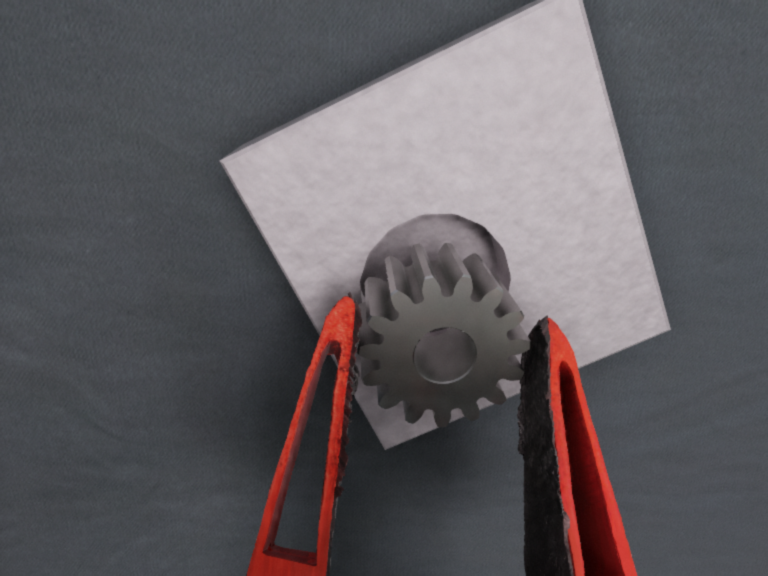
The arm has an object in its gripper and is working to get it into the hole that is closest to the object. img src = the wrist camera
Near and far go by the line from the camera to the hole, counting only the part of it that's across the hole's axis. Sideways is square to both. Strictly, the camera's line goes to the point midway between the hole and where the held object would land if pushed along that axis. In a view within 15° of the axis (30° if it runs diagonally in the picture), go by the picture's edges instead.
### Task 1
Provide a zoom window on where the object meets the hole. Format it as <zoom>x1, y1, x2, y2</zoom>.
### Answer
<zoom>300, 130, 570, 400</zoom>
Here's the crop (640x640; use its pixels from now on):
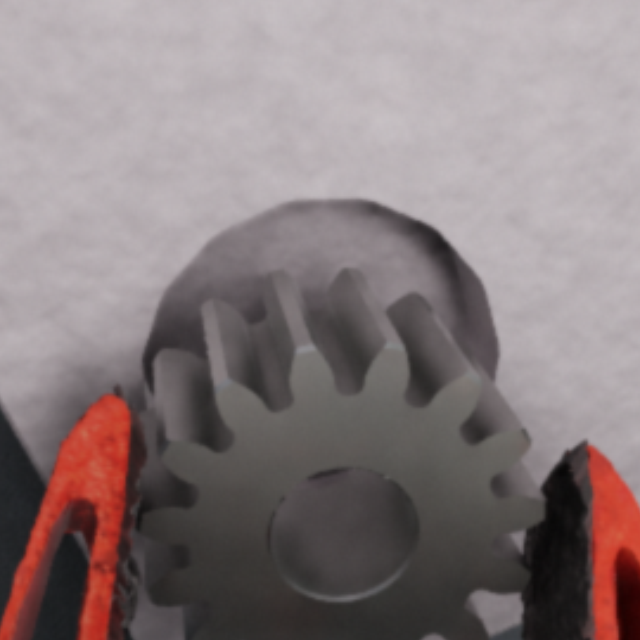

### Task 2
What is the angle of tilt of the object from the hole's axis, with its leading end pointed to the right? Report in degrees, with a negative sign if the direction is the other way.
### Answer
1

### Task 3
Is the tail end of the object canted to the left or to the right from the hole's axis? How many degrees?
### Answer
1° left

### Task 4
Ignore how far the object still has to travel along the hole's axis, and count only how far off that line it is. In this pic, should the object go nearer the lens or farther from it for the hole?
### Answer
Nearer

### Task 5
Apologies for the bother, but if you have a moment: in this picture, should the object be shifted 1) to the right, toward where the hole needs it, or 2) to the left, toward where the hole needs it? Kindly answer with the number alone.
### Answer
1
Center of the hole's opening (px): (321, 373)
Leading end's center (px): (310, 432)
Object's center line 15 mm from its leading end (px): (328, 489)
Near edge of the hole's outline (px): (256, 211)
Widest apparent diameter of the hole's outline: 360 px
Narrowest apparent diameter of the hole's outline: 327 px
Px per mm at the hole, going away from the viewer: 7.3
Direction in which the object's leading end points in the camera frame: [-0.05, -0.38, 0.92]
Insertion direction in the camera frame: [-0.07, -0.37, 0.93]
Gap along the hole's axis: 8.3 mm
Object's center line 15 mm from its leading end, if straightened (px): (331, 488)
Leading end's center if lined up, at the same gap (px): (333, 399)
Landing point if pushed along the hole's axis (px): (300, 405)
